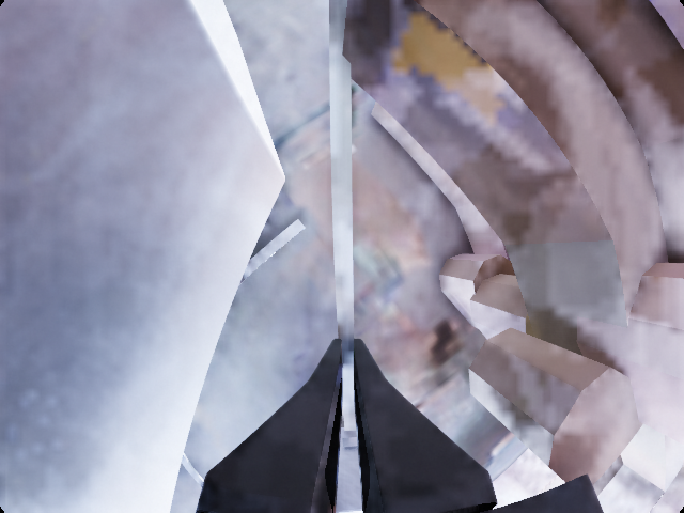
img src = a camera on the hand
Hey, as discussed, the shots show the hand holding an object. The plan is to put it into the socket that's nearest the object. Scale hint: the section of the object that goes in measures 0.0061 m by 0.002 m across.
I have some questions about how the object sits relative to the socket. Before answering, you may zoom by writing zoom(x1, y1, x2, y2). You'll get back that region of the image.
zoom(310, 380, 420, 490)
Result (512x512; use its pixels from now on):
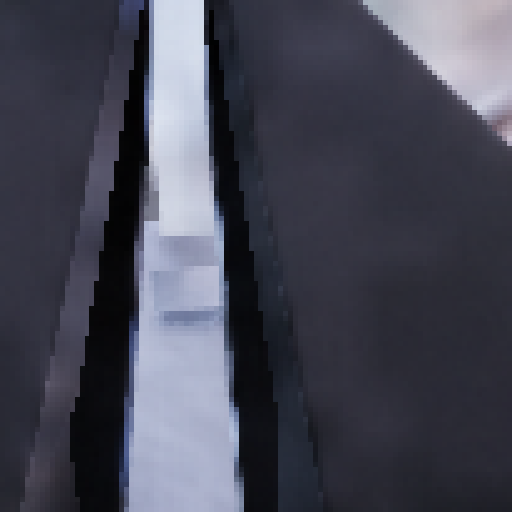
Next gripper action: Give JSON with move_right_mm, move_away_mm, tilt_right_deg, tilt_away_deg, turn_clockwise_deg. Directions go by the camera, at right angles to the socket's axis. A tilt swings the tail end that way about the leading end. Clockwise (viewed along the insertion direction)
{"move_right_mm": 2.0, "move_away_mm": -4.3, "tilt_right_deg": 0, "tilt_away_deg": -3, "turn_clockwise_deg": -5}
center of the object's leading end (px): [188, 227]
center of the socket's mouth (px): [206, 295]
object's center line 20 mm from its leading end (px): [187, 120]
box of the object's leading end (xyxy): [161, 220, 216, 235]
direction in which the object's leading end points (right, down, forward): [0.03, 0.92, 0.39]
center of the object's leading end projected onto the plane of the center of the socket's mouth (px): [188, 263]
